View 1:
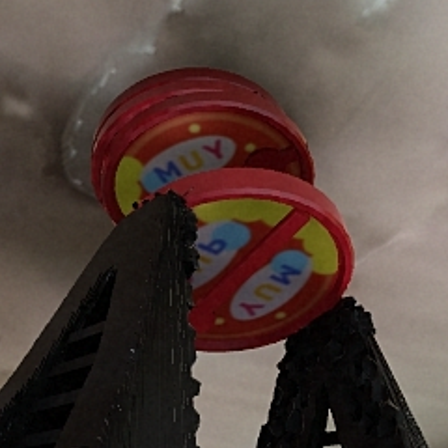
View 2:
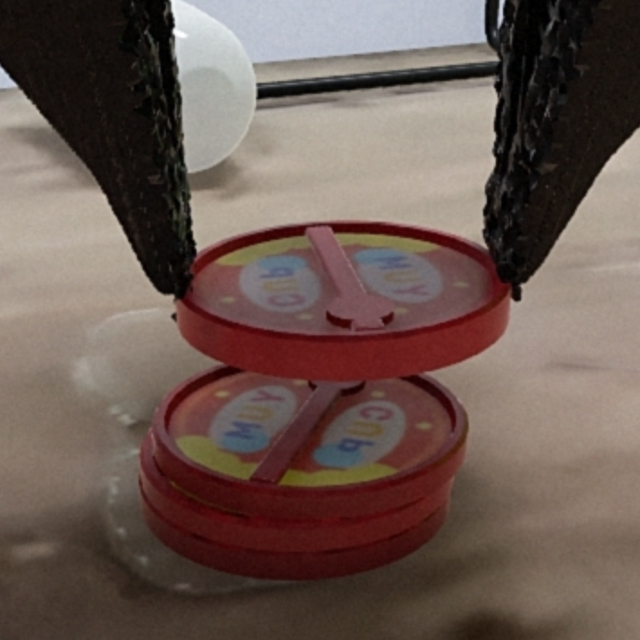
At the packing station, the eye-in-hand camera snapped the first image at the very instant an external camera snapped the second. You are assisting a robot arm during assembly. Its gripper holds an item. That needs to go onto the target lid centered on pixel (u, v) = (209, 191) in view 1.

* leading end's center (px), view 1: [231, 258]
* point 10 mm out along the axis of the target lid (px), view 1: [212, 222]
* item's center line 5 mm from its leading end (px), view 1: [233, 277]
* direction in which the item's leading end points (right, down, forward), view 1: [-0.10, -0.58, 0.81]
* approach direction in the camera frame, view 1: [-0.10, -0.59, 0.80]
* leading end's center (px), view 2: [341, 312]
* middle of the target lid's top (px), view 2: [309, 413]
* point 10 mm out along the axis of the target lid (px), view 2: [309, 355]
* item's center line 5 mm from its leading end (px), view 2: [341, 280]
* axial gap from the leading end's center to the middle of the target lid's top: 17.2 mm
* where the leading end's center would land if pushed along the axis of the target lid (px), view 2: [340, 413]
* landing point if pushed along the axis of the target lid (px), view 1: [224, 201]
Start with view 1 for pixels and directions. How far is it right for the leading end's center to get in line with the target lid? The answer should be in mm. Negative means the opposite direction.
-3.1
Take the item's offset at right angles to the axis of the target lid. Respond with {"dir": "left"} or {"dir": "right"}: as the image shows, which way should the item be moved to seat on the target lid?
{"dir": "left"}
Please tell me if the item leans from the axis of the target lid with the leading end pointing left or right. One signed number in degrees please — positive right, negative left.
0
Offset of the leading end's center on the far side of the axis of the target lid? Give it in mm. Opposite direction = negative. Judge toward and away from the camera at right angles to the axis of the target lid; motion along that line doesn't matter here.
3.8
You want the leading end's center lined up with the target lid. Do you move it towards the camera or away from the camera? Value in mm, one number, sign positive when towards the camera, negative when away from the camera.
3.8
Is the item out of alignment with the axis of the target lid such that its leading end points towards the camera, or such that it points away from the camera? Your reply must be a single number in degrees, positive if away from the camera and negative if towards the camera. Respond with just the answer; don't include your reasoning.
1
